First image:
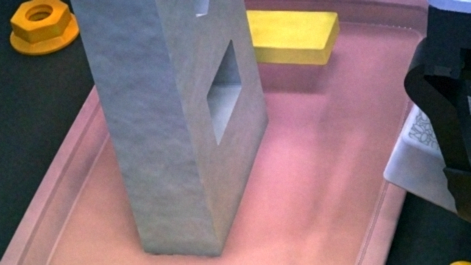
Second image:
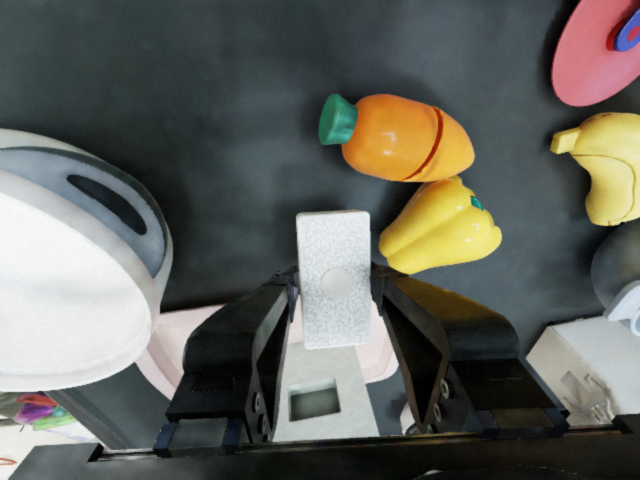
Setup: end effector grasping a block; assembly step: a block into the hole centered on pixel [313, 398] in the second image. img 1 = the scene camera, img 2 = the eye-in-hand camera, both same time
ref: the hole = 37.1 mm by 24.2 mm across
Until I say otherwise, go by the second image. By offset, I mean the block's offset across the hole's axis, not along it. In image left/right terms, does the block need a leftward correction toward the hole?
Yes

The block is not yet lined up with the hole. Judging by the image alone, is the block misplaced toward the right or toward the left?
Toward the right

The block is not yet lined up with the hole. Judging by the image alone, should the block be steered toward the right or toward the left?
Toward the left

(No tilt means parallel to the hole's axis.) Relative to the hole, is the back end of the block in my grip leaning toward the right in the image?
Yes

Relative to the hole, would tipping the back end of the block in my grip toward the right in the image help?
No

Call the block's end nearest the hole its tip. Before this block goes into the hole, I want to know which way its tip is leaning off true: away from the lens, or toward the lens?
Toward the lens
